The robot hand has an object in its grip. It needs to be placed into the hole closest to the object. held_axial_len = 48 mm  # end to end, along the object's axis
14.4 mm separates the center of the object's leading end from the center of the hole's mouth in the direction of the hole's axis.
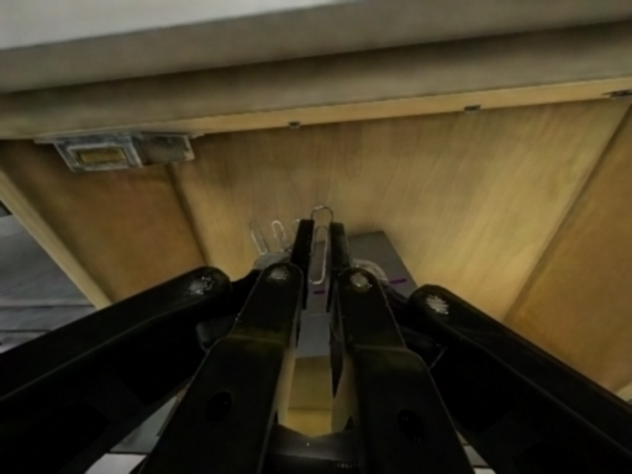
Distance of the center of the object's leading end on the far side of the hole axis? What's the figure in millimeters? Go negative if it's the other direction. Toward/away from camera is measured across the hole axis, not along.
-6.8
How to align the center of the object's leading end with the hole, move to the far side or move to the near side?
far side
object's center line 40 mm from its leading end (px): (321, 221)
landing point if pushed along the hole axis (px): (320, 300)
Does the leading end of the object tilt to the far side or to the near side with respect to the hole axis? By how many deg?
far side, 4 deg
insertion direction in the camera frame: [0.23, 0.86, 0.46]
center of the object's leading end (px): (314, 283)
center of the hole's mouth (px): (321, 292)
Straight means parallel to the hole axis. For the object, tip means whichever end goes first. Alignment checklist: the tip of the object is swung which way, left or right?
left
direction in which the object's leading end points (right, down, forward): [-0.08, 0.88, 0.48]
